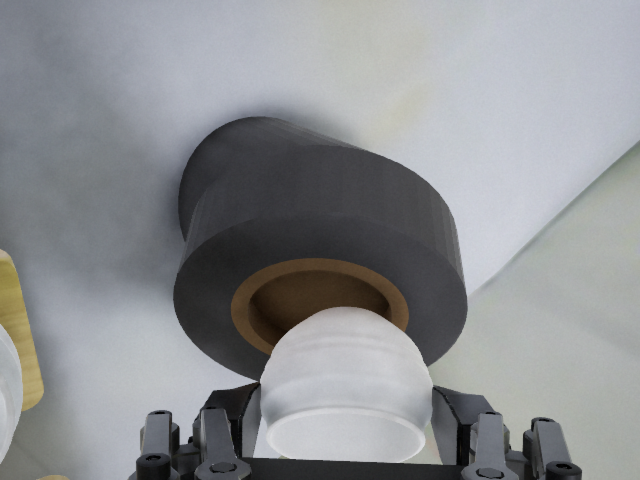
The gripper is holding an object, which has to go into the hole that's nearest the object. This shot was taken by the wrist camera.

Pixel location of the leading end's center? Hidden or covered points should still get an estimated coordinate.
(346, 327)
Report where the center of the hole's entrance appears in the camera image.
(319, 317)
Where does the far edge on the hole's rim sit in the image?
(319, 358)
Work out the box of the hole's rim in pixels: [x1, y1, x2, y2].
[247, 270, 392, 358]
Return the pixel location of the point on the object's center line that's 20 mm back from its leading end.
(346, 375)
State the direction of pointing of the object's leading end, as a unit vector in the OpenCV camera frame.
[0.04, -0.79, 0.62]
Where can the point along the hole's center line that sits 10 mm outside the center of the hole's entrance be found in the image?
(318, 339)
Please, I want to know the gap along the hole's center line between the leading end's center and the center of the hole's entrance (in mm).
4.6
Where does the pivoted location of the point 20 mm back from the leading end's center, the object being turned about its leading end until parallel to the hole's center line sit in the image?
(346, 372)
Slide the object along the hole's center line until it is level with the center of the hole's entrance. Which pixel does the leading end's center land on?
(347, 317)
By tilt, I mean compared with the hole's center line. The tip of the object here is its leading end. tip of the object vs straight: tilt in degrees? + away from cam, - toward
-5.7°
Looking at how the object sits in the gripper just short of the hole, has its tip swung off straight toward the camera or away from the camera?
Its tip has swung 5.7° toward the camera.
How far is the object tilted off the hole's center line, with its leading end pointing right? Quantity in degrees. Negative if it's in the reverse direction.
-0.1
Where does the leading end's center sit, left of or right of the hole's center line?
Right
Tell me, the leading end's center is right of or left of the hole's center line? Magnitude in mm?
10.7 mm right
